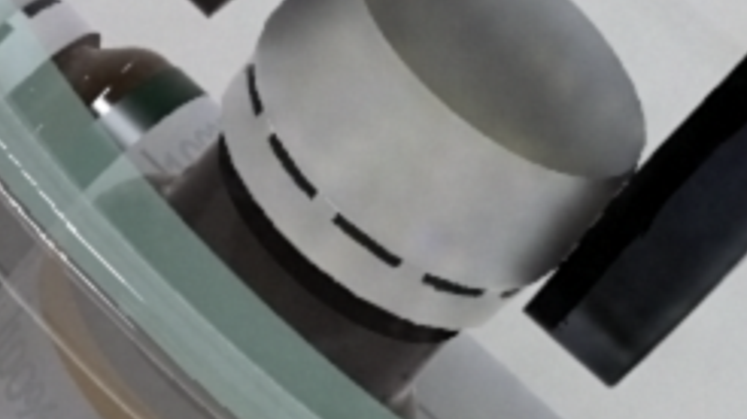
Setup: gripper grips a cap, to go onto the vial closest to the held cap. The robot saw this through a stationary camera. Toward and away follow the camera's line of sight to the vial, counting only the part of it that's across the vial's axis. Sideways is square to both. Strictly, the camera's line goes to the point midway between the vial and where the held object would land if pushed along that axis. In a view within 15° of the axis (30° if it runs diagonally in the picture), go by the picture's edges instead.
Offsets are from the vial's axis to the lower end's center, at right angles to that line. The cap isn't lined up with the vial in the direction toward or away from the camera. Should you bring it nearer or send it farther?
Farther
